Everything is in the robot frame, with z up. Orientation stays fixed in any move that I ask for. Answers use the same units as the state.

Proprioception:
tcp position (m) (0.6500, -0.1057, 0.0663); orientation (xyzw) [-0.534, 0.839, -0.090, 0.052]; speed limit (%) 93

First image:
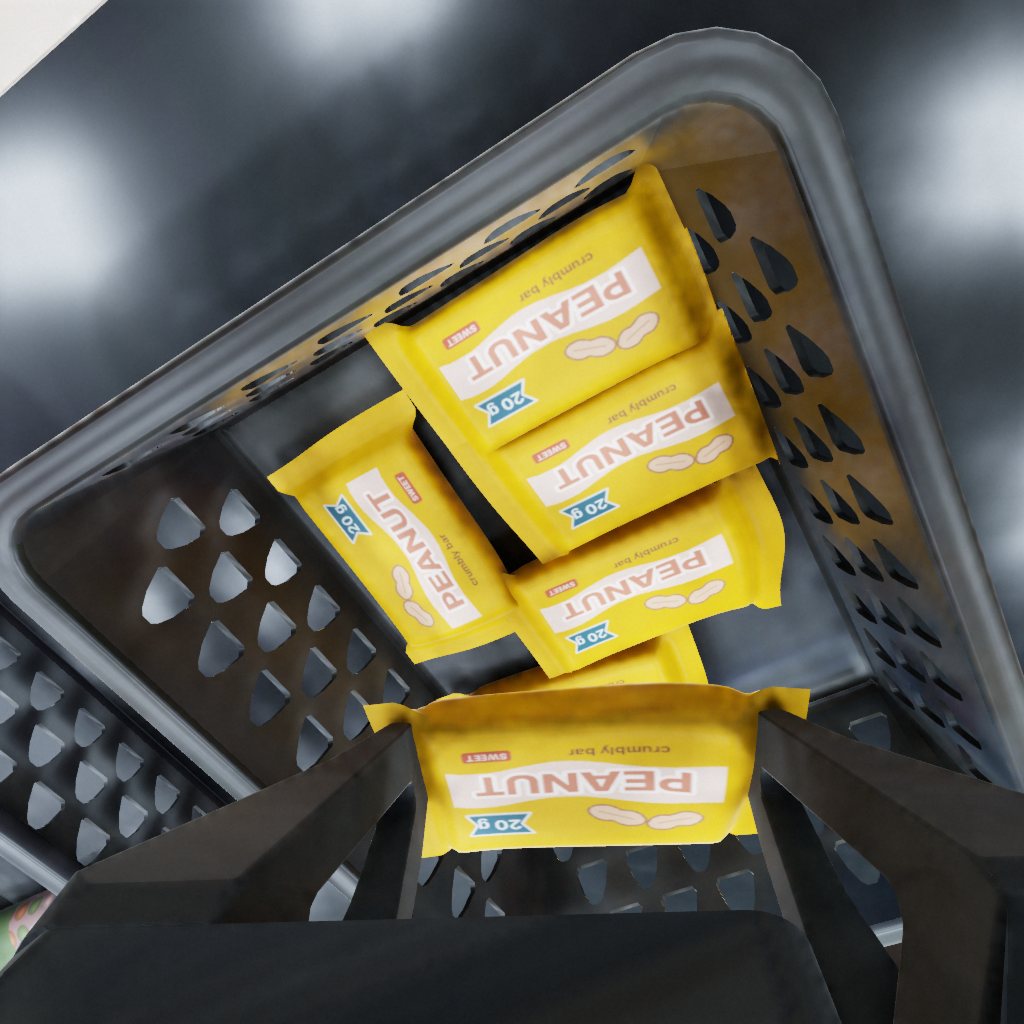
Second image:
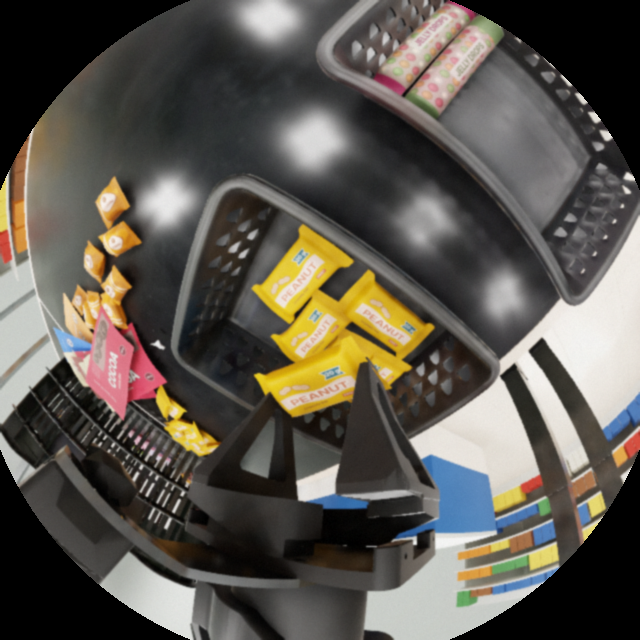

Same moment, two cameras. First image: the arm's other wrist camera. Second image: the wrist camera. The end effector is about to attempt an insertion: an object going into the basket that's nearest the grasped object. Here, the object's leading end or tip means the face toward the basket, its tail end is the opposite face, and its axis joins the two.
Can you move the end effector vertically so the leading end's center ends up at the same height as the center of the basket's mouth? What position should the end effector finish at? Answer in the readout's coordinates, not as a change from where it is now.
(0.6500, -0.1057, 0.0631)
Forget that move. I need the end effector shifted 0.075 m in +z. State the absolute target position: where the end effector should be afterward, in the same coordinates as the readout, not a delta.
(0.6500, -0.1057, 0.1413)
